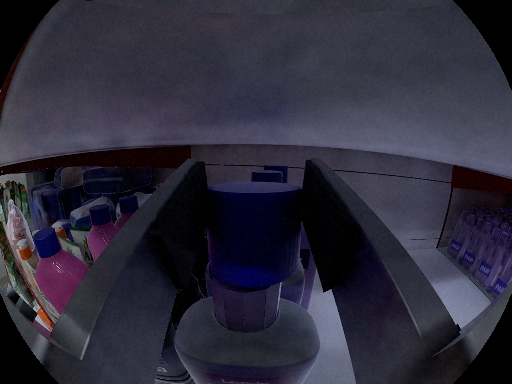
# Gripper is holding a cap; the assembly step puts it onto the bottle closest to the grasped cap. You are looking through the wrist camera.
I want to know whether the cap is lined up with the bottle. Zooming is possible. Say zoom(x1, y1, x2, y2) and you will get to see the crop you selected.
zoom(170, 160, 330, 320)
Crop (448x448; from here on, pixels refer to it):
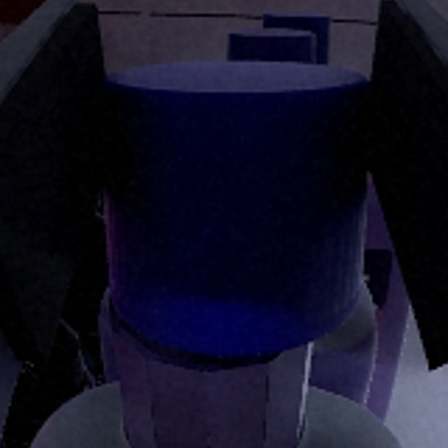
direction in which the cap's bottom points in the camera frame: [0.00, 0.99, 0.15]
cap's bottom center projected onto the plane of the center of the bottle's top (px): (235, 299)
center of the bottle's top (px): (211, 301)
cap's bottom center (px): (235, 282)

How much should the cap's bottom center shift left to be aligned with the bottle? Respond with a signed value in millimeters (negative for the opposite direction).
3.9

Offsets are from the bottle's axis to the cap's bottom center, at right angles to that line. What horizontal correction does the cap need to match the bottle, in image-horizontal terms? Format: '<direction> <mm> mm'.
left 3.9 mm
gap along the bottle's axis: 3.2 mm
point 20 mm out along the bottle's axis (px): (210, 188)

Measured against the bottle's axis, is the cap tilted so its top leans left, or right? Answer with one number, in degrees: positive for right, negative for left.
-1

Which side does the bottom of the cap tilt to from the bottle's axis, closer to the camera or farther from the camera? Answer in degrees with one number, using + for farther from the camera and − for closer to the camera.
-5

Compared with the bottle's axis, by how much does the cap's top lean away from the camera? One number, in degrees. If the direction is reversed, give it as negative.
5
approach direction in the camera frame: [-0.02, 0.97, 0.23]
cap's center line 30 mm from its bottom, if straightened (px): (238, 97)
